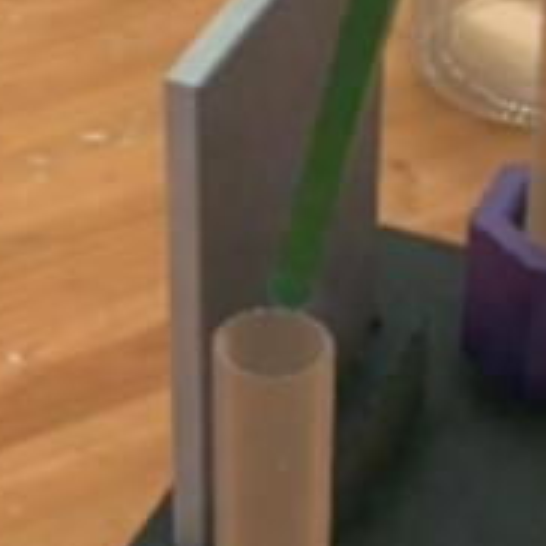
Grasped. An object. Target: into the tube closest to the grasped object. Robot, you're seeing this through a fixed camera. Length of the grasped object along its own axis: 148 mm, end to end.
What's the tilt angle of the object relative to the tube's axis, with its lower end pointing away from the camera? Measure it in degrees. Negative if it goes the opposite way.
9

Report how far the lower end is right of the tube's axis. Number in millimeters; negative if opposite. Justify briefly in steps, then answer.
Lower end at [287, 303], tube at [273, 343]
Gap along the axis ≈ 3.7 mm
Pushed straight in, it lands at [286, 331]
Its miss has a component of 13.4 px right
Scale that way ≈ 9.6 px/mm
Offset = 13.4 / 9.6 = 1.4 mm
=> 1.4

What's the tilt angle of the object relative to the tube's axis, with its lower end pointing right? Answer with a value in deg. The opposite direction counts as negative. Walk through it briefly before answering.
Lower end at [287, 303]
30 mm back along its center line: [346, 94]
If it were straight, that would be at [289, 56]
The difference has a component of 56.7 px right
At about 10.41 px/mm, that's 56.7 / 10.41 = 5.4 mm
Its back end leans asin(5.4 / 30) = 10° that way, so its lower end points left
=> -10

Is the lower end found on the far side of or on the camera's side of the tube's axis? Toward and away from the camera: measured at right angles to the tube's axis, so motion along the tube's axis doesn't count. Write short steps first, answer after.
Lower end at [287, 303], tube at [273, 343]
Gap along the axis ≈ 3.7 mm
Pushed straight in, it lands at [286, 331]
Its miss has a component of 12.3 px away from the camera
Scale that way ≈ 5.94 px/mm
Offset = 12.3 / 5.94 = 2.1 mm
=> Far side

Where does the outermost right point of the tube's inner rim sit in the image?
[324, 344]

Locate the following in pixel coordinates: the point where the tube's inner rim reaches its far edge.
[273, 312]

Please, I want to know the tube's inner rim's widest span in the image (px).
102

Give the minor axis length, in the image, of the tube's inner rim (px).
63

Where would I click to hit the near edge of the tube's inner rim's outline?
[272, 375]

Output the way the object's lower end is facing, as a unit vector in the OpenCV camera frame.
[-0.28, 0.57, 0.77]

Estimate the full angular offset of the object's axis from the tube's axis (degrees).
14
